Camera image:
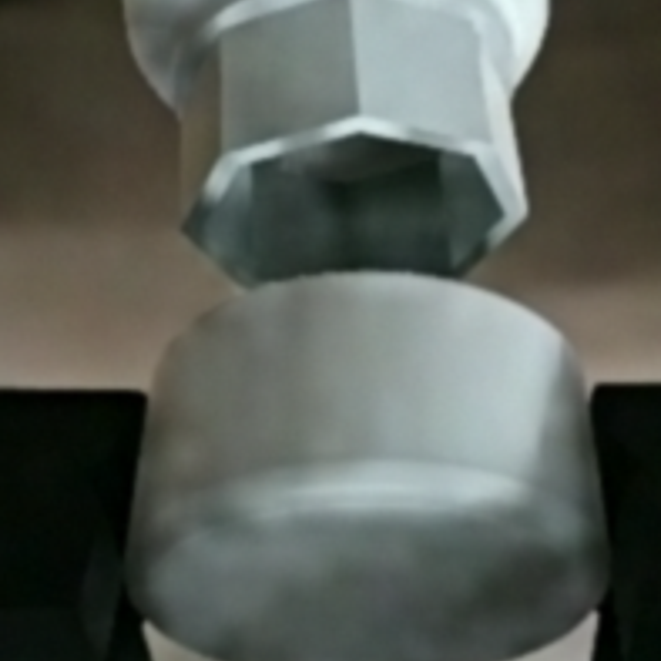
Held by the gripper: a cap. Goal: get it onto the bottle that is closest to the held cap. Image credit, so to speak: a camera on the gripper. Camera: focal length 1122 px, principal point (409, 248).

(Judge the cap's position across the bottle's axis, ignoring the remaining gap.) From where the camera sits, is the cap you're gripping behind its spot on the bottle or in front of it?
Behind
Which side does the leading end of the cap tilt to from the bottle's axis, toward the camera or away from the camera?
Away
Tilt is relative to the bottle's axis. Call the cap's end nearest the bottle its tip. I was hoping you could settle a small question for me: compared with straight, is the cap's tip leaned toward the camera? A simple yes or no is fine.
No
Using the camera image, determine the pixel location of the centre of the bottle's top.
(356, 222)
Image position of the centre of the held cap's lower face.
(369, 402)
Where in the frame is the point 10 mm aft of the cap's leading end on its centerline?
(369, 538)
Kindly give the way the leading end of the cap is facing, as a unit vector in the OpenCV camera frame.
[-0.02, -0.77, 0.64]
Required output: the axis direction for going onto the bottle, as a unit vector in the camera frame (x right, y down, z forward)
[-0.09, -0.86, 0.50]
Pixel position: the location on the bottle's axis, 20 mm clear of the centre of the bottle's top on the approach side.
(378, 498)
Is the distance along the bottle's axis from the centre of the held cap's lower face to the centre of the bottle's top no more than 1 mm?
No
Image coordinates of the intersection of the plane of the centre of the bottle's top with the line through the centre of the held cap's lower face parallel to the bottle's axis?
(357, 256)
